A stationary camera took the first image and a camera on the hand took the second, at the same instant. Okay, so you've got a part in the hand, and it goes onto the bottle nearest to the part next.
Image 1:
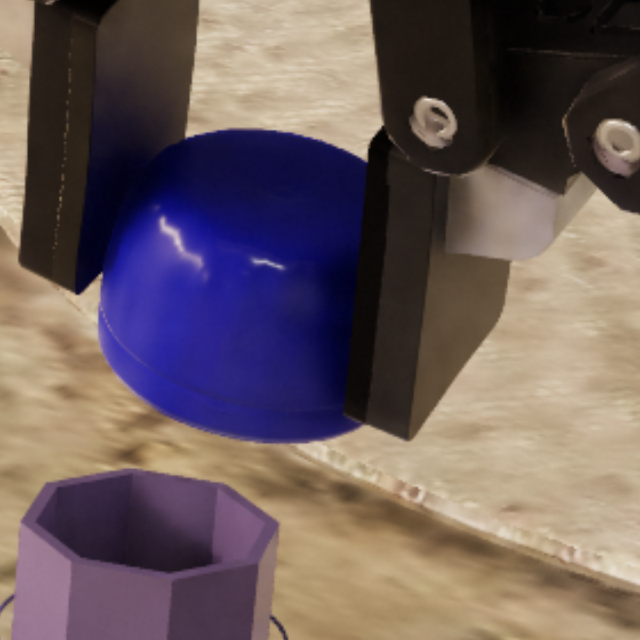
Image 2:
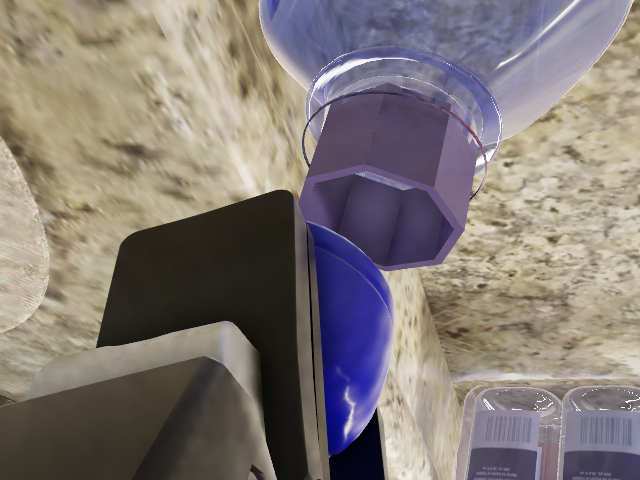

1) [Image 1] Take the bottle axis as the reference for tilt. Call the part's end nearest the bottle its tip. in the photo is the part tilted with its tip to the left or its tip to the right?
left
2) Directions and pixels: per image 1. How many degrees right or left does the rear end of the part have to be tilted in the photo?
6° left.
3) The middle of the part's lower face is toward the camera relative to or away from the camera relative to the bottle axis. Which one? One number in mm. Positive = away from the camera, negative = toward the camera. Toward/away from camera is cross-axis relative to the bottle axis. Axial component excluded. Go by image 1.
6
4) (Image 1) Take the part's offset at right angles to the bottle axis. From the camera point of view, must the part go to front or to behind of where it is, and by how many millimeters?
To front, 6 mm
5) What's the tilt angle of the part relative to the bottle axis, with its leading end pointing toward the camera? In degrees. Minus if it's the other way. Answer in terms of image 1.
-9
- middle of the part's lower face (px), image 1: [246, 363]
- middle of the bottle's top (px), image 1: [151, 522]
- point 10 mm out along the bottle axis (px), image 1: [158, 432]
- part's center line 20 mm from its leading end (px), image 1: [283, 194]
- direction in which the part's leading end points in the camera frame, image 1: [-0.17, 0.82, 0.54]
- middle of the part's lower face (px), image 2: [286, 289]
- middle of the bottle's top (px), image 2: [376, 222]
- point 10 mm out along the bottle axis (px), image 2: [362, 276]
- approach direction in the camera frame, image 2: [0.24, -0.80, 0.55]
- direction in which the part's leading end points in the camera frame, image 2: [0.21, -0.69, 0.69]
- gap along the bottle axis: 16 mm
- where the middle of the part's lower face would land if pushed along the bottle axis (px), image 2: [314, 202]
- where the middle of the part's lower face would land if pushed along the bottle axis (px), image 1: [232, 506]
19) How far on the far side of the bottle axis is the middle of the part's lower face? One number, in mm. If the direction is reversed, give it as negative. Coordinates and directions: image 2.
0
